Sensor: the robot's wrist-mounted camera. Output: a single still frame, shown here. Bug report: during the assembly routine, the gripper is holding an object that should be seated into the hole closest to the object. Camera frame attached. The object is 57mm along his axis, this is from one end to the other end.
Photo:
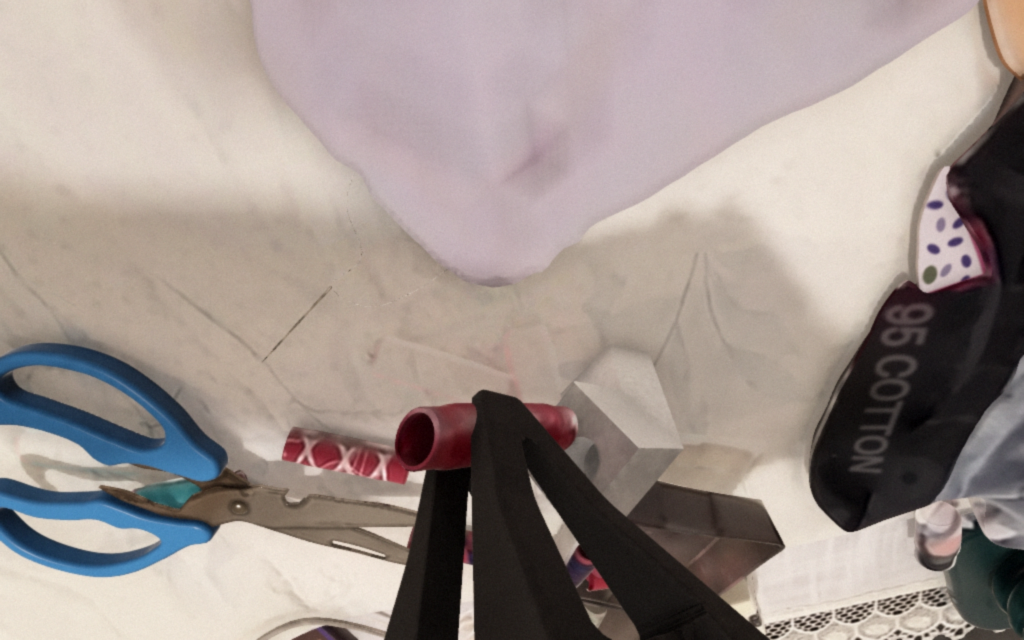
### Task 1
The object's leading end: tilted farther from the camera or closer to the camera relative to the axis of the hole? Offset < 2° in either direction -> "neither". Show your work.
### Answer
Leading end at (558, 429)
50 mm back along its center line: (439, 437)
If it were straight, that would be at (437, 421)
The difference has a component of 2.7 px closer to the camera
At about 3.07 px/mm, that's 2.7 / 3.07 = 0.9 mm
Its tail end leans asin(0.9 / 50) = 1° that way, so its leading end points farther from the camera
Final answer: neither
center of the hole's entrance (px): (577, 462)
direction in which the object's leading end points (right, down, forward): [0.61, 0.12, 0.78]
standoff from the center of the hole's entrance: 12.0 mm
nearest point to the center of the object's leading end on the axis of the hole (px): (555, 463)
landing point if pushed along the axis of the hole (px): (579, 430)
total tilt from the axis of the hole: 4°
